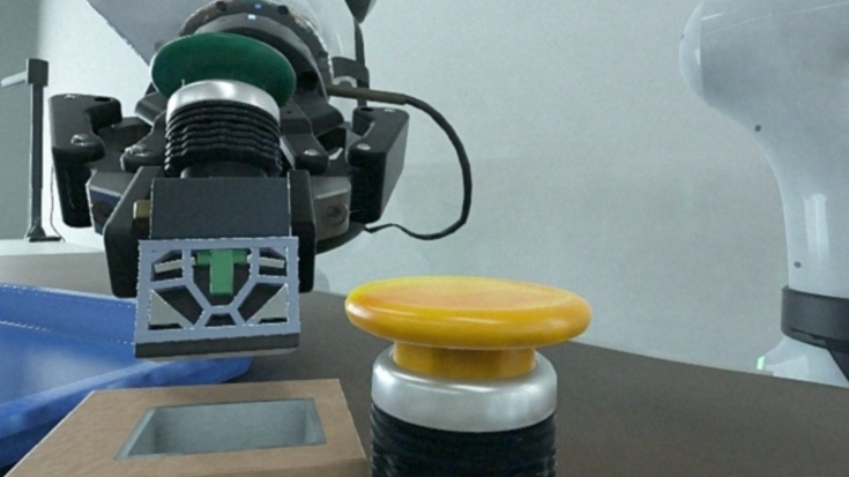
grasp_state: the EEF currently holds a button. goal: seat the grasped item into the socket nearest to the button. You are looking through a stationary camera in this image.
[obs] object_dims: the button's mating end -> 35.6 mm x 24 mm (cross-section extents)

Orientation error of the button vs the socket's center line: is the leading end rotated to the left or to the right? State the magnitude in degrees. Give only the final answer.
1° right

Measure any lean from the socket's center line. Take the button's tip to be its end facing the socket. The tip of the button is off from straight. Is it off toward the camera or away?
toward

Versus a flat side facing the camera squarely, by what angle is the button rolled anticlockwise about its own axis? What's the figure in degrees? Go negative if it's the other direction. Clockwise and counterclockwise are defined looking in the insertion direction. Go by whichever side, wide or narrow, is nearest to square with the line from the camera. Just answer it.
-4

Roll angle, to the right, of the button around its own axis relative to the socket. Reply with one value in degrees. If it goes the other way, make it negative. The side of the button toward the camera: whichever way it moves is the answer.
1

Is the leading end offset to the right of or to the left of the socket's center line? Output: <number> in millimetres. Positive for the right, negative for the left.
-2

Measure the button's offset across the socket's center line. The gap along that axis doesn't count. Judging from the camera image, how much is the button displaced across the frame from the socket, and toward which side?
2 mm toward the left

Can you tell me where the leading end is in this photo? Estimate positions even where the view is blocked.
(223, 355)

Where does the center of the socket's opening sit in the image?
(230, 423)

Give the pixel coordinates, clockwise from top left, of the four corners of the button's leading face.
(133, 358), (300, 347), (295, 353), (153, 363)

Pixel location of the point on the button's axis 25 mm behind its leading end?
(225, 254)

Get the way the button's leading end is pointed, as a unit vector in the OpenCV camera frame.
[0.08, 0.94, -0.32]

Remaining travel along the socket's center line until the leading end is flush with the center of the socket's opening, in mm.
16 mm
